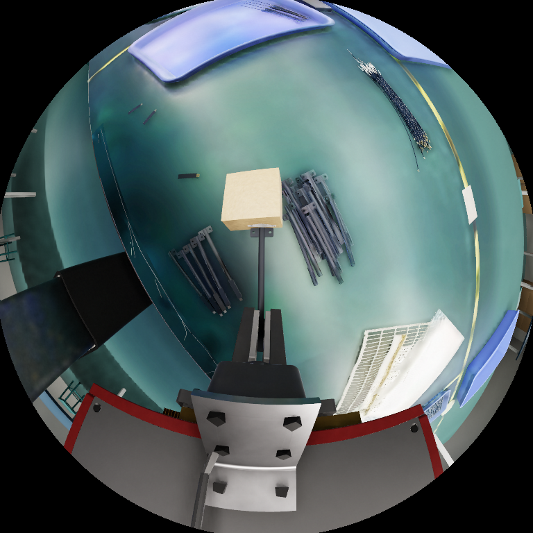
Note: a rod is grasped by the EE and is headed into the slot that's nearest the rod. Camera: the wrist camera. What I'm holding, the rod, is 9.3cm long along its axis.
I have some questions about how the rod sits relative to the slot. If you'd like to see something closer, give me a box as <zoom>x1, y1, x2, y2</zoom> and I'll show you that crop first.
<zoom>200, 190, 320, 310</zoom>
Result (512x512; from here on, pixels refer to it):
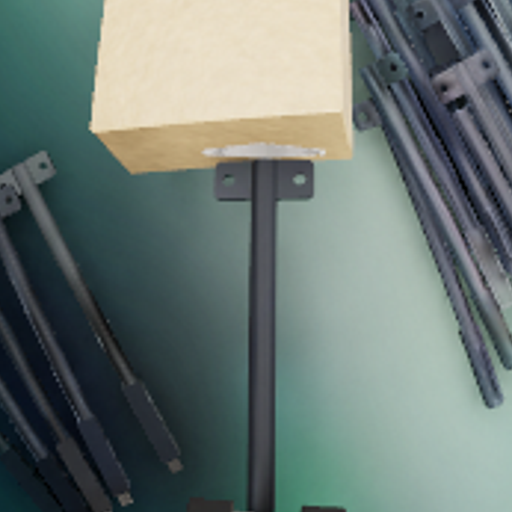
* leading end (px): (264,160)
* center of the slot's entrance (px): (263,151)
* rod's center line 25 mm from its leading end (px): (262,294)
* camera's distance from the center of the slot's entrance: 15.1 cm
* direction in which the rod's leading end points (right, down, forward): [0.01, -0.98, 0.18]
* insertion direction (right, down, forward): [0.01, -0.98, 0.20]
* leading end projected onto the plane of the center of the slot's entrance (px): (264,143)
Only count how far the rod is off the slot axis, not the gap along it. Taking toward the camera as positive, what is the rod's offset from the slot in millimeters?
3.6 mm
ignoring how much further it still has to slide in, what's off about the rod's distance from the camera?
it's too close
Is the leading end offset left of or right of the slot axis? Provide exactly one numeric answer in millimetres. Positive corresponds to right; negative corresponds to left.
+0.2
